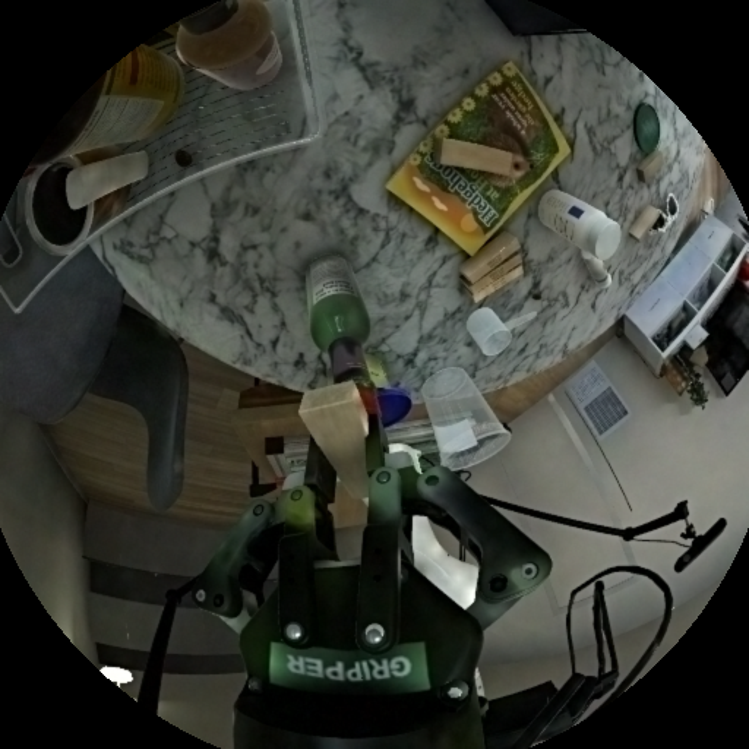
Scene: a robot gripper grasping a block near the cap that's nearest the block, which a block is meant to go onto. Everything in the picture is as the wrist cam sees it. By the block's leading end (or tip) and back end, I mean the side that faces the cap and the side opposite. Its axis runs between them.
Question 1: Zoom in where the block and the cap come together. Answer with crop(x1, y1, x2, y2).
crop(250, 350, 410, 510)
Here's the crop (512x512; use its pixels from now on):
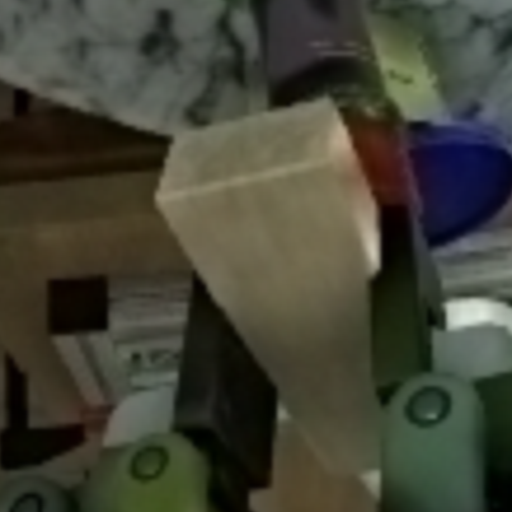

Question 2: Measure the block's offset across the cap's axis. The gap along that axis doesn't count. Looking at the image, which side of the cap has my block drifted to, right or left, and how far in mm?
Left, 7 mm

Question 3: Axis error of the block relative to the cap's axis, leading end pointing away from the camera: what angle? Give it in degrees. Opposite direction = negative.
17

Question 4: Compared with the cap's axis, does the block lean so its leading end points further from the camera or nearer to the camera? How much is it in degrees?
further, 17°

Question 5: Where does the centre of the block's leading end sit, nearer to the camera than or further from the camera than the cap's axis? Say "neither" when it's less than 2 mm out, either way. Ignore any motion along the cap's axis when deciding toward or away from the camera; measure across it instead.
nearer

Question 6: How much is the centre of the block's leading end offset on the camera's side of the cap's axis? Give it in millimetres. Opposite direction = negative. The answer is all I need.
5

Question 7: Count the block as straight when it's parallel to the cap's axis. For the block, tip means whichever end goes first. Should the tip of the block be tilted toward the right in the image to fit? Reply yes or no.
no

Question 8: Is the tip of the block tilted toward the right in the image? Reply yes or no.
yes

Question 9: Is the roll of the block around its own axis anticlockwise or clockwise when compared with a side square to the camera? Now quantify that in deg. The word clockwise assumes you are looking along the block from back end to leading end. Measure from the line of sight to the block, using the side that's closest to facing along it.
anticlockwise, 19°
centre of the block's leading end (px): (331, 282)
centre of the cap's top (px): (360, 226)
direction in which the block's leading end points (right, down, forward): [-0.04, -0.55, 0.83]
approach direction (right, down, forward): [-0.23, -0.74, 0.64]
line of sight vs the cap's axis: 59°
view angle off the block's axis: 47°
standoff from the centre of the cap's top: 13 mm
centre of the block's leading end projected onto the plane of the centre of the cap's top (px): (318, 221)
